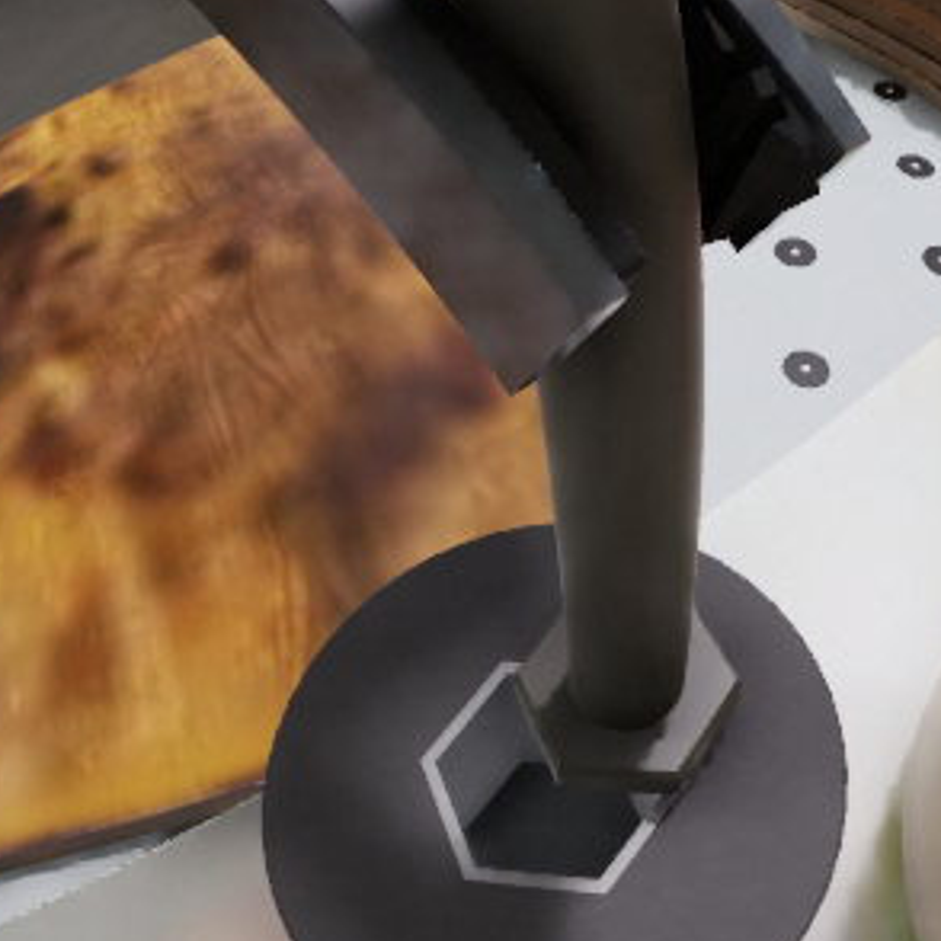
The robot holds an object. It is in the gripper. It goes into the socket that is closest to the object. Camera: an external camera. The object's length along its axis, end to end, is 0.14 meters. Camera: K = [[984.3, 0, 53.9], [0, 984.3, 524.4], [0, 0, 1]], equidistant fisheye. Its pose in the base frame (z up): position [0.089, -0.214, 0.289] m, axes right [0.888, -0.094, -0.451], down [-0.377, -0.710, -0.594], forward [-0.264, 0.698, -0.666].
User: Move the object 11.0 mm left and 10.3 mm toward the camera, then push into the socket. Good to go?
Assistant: Yes. It's already straight, so go ahead.
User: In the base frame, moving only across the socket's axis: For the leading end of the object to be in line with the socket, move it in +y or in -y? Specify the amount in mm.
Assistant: -y, 5.3 mm
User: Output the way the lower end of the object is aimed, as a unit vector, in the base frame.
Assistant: [0.01, -0.01, -1.00]
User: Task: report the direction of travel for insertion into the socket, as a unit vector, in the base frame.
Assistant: [0.00, 0.00, -1.00]
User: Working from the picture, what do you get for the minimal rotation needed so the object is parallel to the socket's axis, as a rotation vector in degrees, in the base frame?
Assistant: [1, 0, 0]
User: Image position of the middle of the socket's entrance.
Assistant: [552, 771]
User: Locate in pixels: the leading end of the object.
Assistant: [626, 699]
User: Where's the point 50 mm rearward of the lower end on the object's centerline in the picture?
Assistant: [622, 476]
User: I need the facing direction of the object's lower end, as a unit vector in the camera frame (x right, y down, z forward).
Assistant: [0.46, 0.60, 0.65]
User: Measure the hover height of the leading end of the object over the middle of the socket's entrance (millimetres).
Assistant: 0.9 mm
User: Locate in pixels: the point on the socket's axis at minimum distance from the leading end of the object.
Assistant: [552, 768]
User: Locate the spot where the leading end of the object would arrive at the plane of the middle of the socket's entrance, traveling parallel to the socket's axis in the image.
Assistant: [626, 702]
